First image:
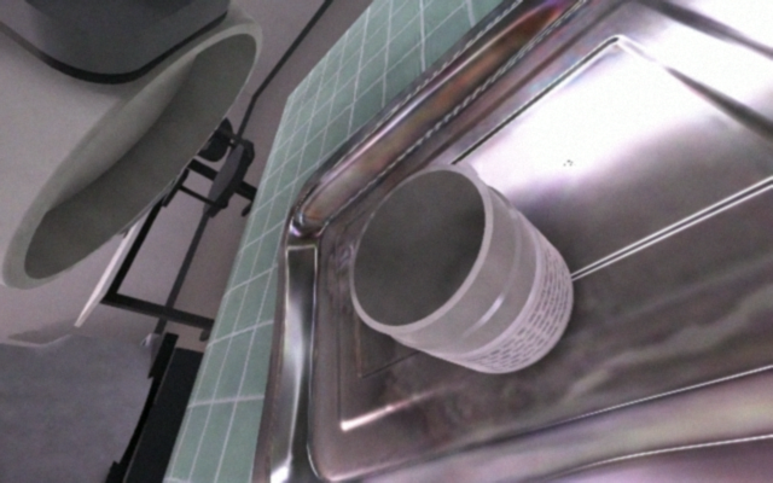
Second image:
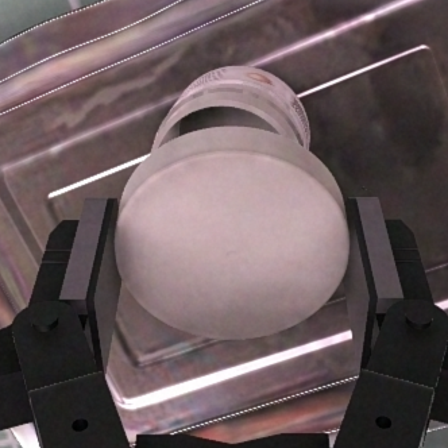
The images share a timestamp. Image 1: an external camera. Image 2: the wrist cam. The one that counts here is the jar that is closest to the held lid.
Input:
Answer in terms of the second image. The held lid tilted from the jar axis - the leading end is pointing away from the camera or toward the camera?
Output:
toward

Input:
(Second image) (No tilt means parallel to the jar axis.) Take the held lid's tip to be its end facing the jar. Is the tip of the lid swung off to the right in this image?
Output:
No.

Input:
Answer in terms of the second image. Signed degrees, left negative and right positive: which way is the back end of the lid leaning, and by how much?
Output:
+10°

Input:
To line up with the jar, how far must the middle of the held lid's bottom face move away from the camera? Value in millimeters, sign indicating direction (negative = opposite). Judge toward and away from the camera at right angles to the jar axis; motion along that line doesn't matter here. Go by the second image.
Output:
8.5

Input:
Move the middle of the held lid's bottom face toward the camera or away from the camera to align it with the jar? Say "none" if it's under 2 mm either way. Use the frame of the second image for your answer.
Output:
away
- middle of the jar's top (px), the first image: (409, 242)
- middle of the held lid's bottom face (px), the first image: (162, 155)
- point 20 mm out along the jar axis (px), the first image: (349, 204)
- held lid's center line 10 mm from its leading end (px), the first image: (100, 111)
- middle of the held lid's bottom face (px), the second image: (232, 225)
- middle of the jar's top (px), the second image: (224, 175)
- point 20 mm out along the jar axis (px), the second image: (214, 199)
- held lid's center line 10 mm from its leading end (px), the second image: (232, 251)
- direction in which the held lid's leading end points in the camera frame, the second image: [-0.01, -0.60, 0.80]
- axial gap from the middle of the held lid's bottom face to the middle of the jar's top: 52.6 mm
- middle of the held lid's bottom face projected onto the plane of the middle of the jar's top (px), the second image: (253, 157)
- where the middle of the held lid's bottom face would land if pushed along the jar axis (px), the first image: (381, 268)

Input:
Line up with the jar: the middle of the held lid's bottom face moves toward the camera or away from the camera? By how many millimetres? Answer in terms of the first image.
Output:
toward, 4.7 mm

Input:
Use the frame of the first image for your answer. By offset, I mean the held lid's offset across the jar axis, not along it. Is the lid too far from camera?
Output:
Yes
